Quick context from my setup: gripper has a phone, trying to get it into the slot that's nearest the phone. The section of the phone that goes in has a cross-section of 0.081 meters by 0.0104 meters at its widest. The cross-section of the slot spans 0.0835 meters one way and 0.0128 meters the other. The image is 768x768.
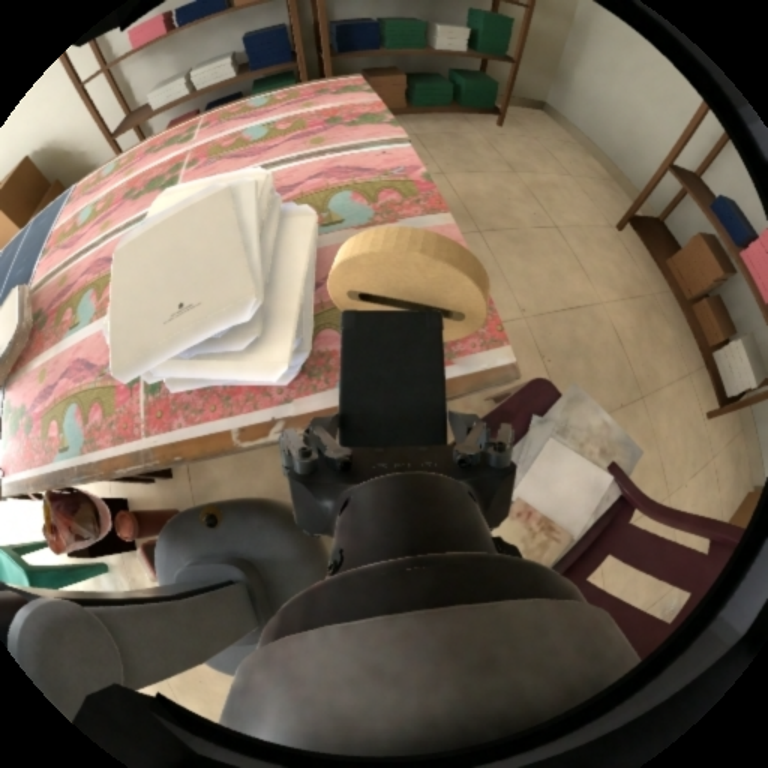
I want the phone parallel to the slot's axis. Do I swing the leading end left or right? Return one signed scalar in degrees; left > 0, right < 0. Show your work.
Leading end at (391, 310)
50 mm back along its center line: (392, 370)
If it were straight, that would be at (377, 367)
The difference has a component of 15.2 px right
At about 1.35 px/mm, that's 15.2 / 1.35 = 11.3 mm
Its back end leans asin(11.3 / 50) = 13° that way, so its leading end points left
Answer: -13

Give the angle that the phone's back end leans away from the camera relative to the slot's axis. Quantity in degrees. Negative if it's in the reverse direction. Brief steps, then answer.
If it were straight, the phone would be seen about 60° from end-on
It's seen about 64° from end-on
Its back end leans 64 - 60 = 4° away from the camera, so its leading end points towards the camera
Answer: 4

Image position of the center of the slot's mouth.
(405, 305)

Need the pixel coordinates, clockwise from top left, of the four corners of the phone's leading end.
(342, 308), (441, 308), (439, 313), (343, 312)

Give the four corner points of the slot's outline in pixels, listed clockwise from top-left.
(357, 292), (455, 311), (452, 319), (358, 300)

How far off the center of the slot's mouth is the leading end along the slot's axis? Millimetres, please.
15.3 mm

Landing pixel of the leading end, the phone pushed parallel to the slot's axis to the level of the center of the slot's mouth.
(395, 294)
